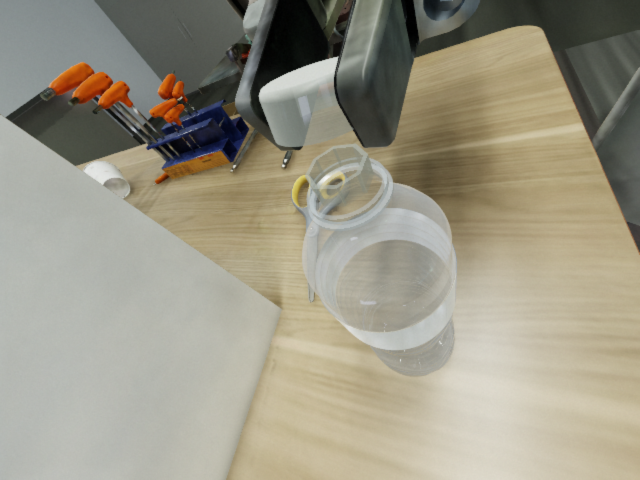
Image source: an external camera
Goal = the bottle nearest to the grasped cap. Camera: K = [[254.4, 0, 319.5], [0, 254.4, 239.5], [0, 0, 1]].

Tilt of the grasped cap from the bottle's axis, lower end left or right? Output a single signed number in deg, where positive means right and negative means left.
-9
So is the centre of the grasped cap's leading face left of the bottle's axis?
no
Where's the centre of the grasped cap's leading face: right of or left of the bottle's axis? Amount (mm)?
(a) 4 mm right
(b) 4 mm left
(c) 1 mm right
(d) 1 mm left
c
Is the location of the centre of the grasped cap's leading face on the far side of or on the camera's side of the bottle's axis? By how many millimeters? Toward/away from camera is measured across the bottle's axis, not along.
camera's side, 2 mm
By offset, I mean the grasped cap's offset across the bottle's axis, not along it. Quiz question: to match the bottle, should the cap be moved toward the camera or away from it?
Away from it
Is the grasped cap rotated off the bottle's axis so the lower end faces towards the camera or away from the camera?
towards
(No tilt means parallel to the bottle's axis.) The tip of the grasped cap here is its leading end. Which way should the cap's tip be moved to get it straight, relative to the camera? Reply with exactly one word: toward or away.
away
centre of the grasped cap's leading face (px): [321, 123]
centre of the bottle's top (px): [335, 165]
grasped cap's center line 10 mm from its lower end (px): [309, 79]
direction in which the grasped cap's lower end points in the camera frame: [0.27, 0.72, 0.64]
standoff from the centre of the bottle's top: 15 mm
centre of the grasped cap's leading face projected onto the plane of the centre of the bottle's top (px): [340, 167]
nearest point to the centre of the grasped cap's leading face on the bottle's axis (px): [315, 122]
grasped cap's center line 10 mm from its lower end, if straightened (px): [304, 84]
